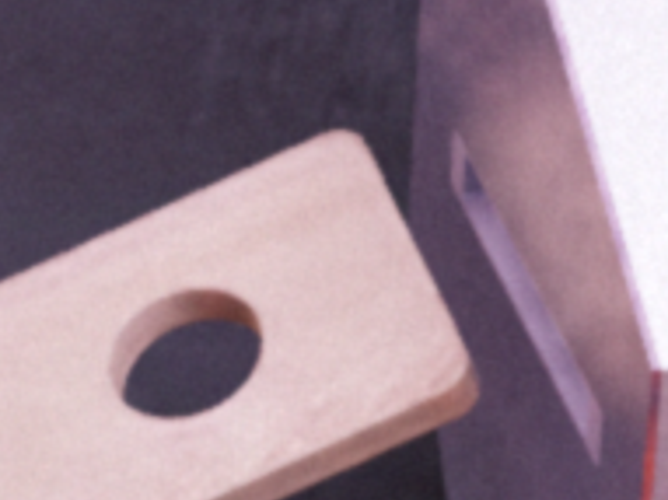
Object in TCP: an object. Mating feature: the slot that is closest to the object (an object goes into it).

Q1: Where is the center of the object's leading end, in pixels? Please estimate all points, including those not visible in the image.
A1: [422, 259]
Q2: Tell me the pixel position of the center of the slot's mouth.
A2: [525, 295]
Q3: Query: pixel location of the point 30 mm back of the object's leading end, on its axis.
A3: [78, 419]
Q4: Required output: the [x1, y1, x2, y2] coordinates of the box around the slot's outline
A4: [462, 152, 589, 442]
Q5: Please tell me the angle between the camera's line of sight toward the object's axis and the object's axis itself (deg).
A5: 88°
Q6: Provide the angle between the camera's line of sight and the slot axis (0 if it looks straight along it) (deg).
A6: 74°
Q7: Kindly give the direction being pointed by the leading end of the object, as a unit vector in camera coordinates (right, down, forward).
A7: [0.90, -0.42, 0.10]
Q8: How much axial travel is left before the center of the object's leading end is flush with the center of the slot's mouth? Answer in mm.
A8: 6.0 mm
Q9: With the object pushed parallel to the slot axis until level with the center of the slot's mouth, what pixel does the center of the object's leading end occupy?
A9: [494, 245]
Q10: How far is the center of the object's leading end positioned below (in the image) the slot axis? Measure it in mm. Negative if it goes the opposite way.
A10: -4.4
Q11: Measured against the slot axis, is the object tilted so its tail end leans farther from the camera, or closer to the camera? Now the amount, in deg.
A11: farther, 14°
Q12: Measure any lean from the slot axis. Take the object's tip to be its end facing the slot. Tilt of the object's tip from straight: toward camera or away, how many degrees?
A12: Toward, 14°
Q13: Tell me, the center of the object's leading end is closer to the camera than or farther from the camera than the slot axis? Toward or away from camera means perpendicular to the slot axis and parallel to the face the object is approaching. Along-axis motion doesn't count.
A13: farther
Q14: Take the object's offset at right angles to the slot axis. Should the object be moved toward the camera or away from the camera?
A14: toward the camera
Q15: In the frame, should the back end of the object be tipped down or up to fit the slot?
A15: up
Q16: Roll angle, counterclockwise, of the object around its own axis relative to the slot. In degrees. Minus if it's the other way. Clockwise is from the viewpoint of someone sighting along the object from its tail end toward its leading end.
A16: -5
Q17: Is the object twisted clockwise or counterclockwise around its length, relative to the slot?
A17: clockwise
